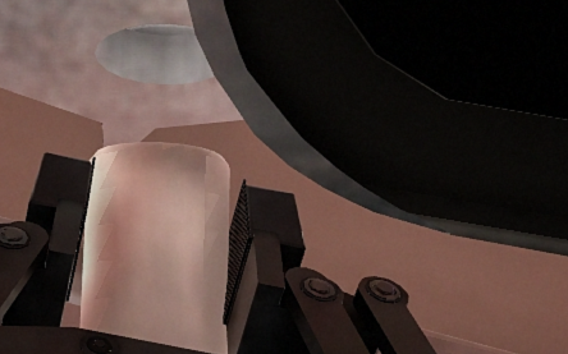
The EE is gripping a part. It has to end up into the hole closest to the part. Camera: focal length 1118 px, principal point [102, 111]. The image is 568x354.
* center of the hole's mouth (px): [165, 56]
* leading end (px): [159, 157]
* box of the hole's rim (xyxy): [94, 24, 236, 84]
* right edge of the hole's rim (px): [236, 57]
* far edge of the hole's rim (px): [164, 84]
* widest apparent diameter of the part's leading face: 141 px
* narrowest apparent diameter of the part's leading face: 32 px
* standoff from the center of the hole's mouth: 19 mm
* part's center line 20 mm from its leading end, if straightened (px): [156, 272]
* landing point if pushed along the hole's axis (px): [161, 56]
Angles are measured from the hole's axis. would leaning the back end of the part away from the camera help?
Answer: no
